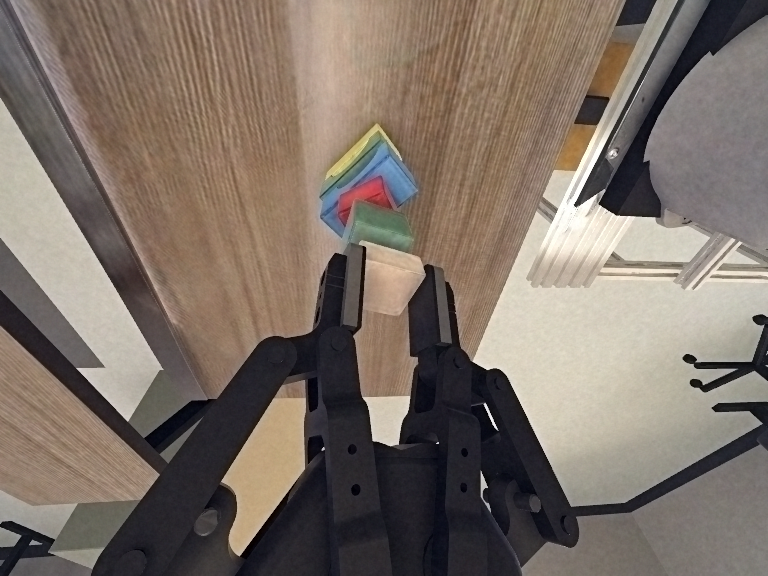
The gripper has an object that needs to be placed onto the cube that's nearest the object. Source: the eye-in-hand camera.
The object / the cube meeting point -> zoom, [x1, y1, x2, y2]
[310, 190, 460, 340]
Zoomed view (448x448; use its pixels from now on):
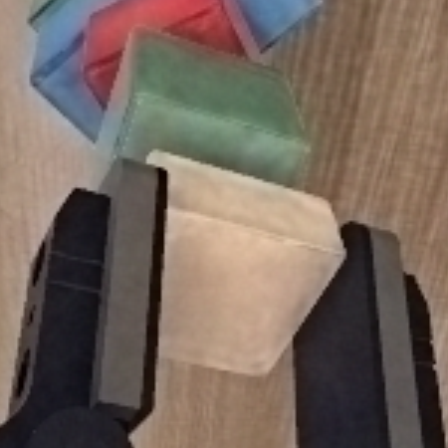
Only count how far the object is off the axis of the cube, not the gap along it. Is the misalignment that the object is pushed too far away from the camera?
Yes
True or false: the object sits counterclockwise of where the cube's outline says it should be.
False.
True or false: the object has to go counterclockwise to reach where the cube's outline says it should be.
True.
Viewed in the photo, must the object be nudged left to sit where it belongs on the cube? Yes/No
Yes
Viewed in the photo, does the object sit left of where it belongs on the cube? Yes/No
No
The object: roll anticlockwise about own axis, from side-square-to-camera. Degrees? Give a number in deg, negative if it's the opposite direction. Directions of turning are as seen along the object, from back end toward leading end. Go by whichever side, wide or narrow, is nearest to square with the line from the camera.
-30
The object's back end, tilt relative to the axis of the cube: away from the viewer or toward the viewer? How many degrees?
5° away
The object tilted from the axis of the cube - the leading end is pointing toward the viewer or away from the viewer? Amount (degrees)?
5° toward
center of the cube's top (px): [196, 196]
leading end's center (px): [206, 240]
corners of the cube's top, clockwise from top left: [132, 91], [316, 144], [250, 284], [83, 244]
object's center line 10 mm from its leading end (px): [213, 281]
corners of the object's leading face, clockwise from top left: [148, 144], [329, 197], [254, 319], [88, 282]
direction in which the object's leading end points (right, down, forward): [-0.12, -0.68, 0.72]
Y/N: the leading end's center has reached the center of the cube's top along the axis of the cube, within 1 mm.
no
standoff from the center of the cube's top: 5 mm
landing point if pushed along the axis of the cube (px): [204, 223]
